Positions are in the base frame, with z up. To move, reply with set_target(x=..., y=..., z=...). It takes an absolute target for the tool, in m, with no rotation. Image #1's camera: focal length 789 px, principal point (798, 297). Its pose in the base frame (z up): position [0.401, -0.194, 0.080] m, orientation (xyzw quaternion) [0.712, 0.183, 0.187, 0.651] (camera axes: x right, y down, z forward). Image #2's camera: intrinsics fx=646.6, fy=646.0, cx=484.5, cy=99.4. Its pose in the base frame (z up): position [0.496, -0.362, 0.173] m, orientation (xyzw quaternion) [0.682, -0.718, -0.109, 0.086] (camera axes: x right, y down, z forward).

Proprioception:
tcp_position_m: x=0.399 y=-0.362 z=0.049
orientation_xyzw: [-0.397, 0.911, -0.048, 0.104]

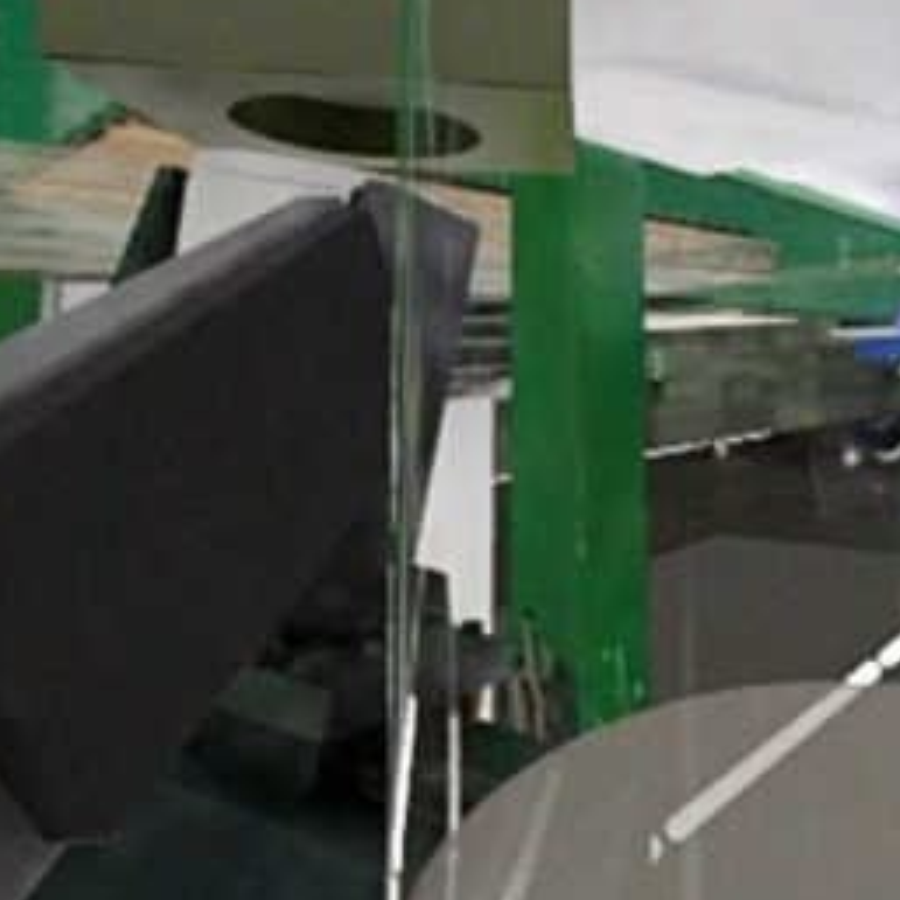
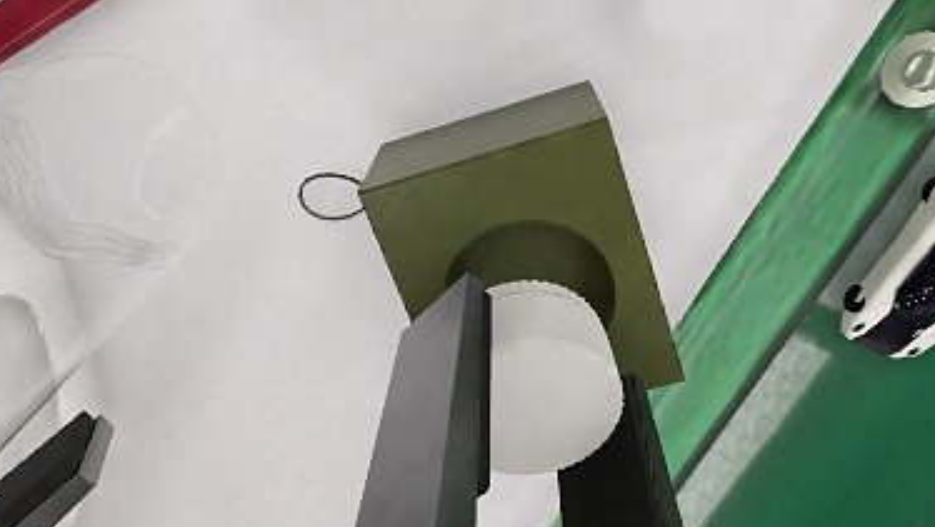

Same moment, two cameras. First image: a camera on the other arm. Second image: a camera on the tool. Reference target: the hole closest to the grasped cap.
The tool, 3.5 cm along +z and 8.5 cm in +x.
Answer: set_target(x=0.484, y=-0.362, z=0.084)
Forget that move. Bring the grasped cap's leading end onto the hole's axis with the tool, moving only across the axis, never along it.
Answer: set_target(x=0.405, y=-0.364, z=0.049)
